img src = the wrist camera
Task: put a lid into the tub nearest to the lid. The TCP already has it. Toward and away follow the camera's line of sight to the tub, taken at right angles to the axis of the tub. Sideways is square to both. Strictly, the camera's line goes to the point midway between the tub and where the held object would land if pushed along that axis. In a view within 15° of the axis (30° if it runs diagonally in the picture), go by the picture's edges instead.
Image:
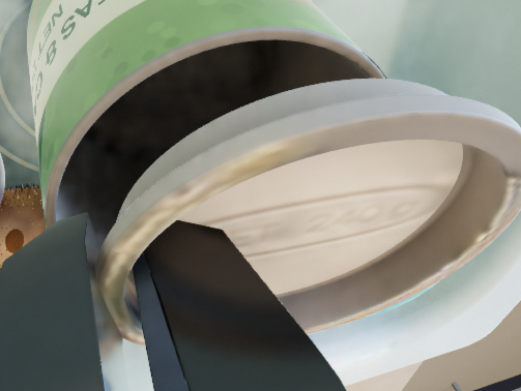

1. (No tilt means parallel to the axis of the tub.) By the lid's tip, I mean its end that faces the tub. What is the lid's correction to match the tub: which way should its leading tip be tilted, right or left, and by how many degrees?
Left, 8 degrees
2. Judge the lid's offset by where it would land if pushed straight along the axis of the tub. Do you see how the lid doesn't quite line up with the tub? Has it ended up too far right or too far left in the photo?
It's ended up too far right.
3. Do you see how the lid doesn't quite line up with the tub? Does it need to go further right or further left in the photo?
It needs to go further left.
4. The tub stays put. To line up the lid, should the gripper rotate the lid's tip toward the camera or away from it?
Rotate the tip 7° away from the camera.
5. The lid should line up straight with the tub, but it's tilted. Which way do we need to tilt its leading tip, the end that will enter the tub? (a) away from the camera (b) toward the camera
a
